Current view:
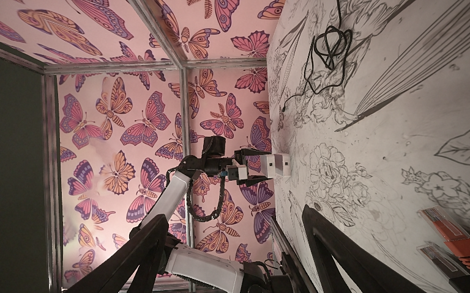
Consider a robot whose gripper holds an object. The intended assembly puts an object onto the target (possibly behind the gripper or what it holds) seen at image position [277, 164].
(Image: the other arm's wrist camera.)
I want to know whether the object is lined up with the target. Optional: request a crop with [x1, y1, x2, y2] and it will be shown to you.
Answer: [230, 120, 330, 220]
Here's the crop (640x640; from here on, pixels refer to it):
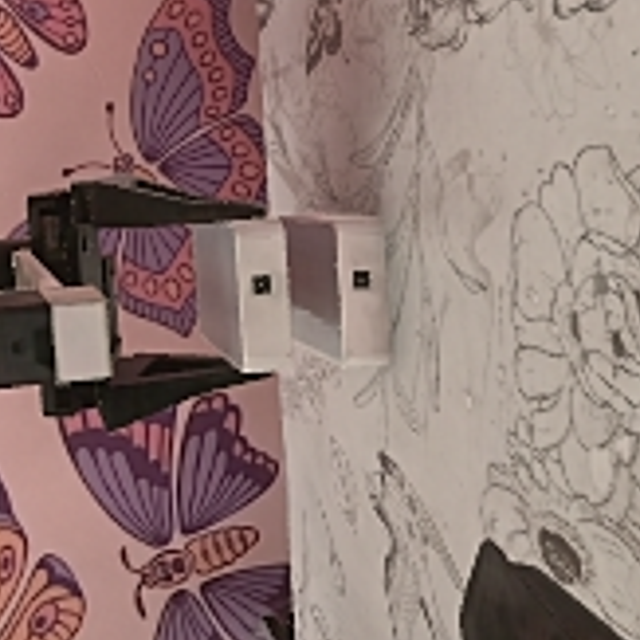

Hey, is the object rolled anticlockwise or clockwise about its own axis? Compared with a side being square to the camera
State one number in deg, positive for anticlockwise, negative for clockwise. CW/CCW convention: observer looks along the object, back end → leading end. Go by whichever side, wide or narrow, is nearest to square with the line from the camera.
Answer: -8

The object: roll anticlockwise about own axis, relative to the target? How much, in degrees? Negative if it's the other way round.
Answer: -2

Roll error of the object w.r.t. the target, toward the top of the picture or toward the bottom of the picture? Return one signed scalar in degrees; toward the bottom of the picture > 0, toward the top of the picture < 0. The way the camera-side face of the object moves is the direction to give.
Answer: 2

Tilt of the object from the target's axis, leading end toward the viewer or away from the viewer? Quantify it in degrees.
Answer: 1° away

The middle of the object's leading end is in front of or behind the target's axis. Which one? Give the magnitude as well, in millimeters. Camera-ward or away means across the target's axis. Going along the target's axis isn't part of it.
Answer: Hard to tell from this view: somewhere between 31 mm in front and 3 mm in front. A closer look or another angle would help.
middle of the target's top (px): [306, 284]
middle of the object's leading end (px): [260, 282]
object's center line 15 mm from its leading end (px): [229, 284]
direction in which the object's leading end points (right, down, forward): [1.00, -0.07, 0.02]
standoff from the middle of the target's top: 26 mm
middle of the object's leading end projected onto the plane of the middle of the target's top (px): [313, 279]
